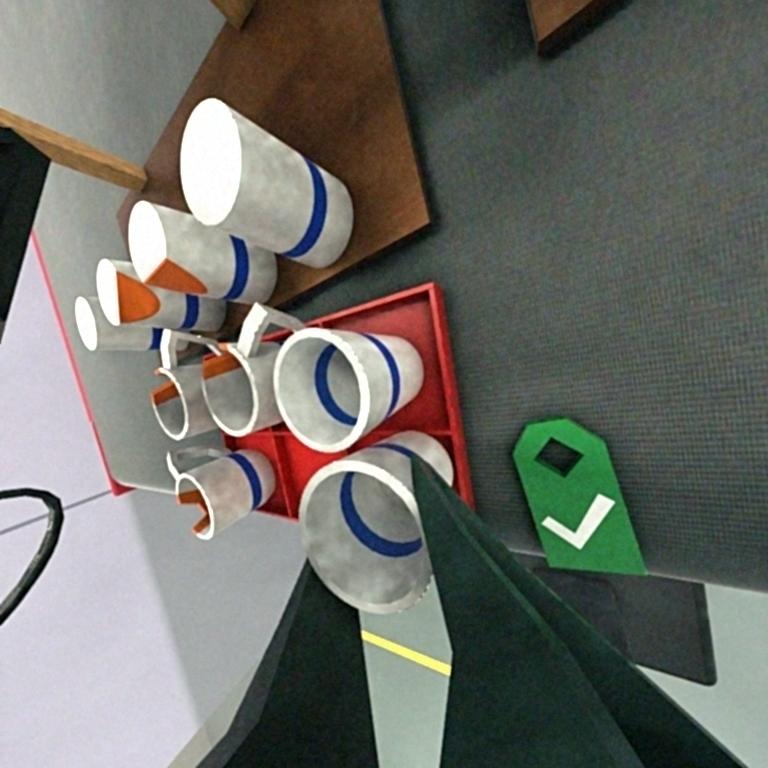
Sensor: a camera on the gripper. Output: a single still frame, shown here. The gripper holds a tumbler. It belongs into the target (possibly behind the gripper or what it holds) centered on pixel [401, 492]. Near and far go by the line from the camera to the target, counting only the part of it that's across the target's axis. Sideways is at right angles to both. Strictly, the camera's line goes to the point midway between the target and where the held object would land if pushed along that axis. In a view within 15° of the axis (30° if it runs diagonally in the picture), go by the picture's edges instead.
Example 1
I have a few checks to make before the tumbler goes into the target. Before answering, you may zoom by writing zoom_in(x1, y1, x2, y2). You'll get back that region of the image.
zoom_in(230, 300, 600, 670)
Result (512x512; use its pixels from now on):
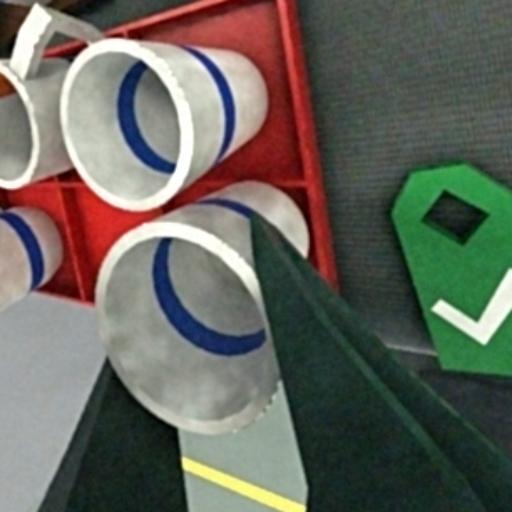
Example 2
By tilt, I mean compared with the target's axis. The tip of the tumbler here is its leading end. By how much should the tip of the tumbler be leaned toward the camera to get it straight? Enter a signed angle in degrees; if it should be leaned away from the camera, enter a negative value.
9.9°
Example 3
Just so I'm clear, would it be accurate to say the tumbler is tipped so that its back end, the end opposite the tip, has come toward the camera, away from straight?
Yes
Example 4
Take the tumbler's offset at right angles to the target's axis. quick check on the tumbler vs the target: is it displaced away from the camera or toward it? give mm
toward the camera, 23.9 mm
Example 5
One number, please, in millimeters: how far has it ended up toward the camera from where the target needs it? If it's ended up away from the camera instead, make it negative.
+23.9 mm
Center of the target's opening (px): (237, 265)
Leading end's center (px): (254, 233)
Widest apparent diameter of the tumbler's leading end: 111 px
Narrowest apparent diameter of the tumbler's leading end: 96 px
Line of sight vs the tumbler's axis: 26.4°
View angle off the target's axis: 41.5°
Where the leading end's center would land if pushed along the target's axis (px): (259, 227)
